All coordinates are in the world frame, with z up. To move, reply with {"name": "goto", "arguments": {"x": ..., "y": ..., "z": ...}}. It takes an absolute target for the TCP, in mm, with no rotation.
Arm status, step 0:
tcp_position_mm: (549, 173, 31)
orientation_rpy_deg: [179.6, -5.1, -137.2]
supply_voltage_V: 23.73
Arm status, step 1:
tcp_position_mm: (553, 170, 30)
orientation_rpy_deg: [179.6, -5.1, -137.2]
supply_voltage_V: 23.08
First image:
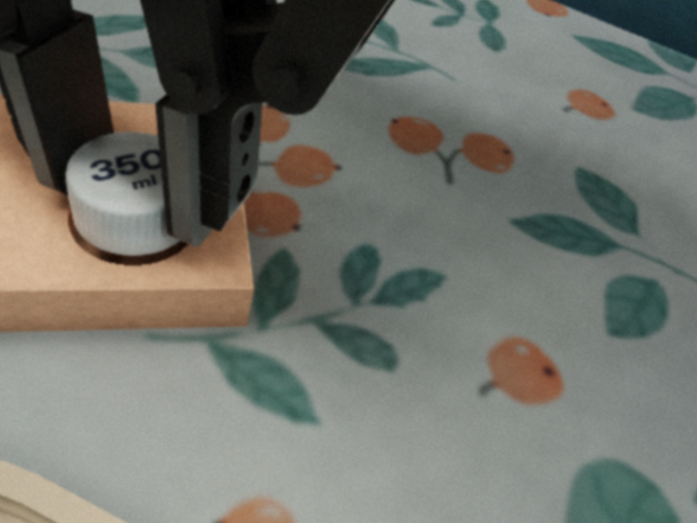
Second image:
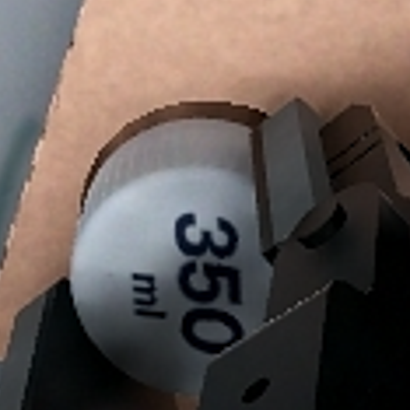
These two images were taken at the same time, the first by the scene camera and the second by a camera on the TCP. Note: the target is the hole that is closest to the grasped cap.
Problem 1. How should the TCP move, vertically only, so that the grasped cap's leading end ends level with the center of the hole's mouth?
{"name": "goto", "arguments": {"x": 553, "y": 170, "z": 28}}

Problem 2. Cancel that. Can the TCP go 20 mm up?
{"name": "goto", "arguments": {"x": 553, "y": 170, "z": 50}}

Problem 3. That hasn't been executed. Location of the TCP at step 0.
(549, 173, 31)
